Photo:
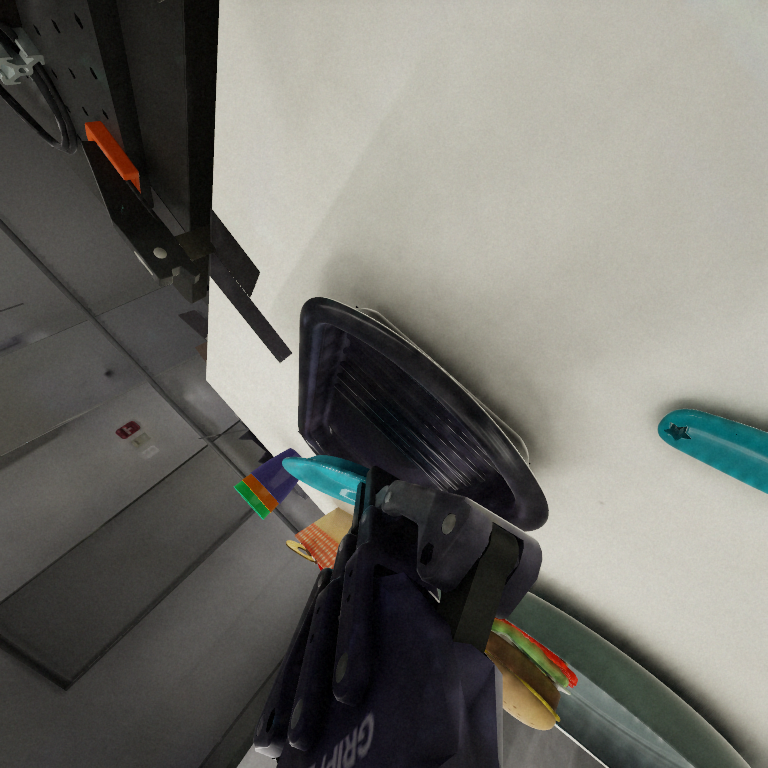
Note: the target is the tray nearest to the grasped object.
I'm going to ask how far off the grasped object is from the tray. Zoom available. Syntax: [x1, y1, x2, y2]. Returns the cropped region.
[320, 240, 700, 620]
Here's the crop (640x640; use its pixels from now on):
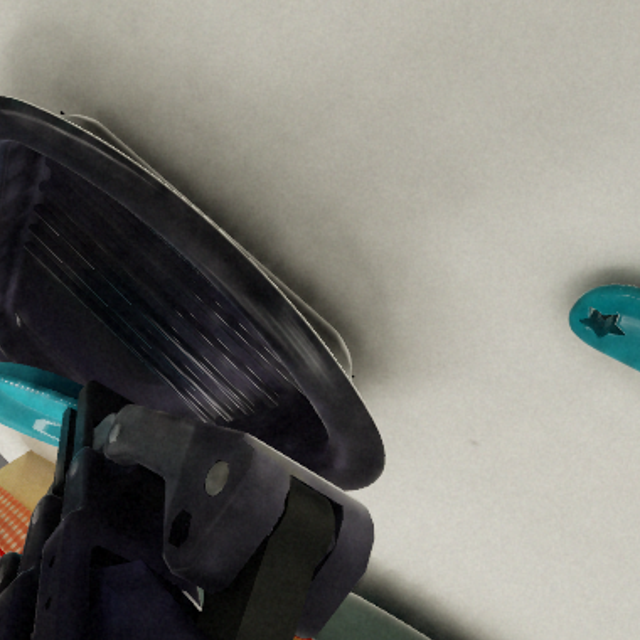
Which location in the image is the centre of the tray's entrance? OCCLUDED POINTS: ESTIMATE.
(80,370)
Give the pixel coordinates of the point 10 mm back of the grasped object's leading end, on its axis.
(48,419)
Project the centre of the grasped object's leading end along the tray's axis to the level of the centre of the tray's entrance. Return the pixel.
(80,372)
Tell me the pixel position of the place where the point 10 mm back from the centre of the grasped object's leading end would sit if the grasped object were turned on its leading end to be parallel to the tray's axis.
(41,414)
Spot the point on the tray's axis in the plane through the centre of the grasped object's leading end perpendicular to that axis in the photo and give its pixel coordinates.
(57,395)
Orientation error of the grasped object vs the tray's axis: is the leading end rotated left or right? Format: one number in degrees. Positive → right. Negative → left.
-22
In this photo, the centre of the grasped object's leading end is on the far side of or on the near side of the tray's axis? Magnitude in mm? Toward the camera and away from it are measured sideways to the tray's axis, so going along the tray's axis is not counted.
Can't tell exactly from this view: somewhere between 4.0 mm to the near side and 7.0 mm to the far side. I'd look again from closer, or from another side.
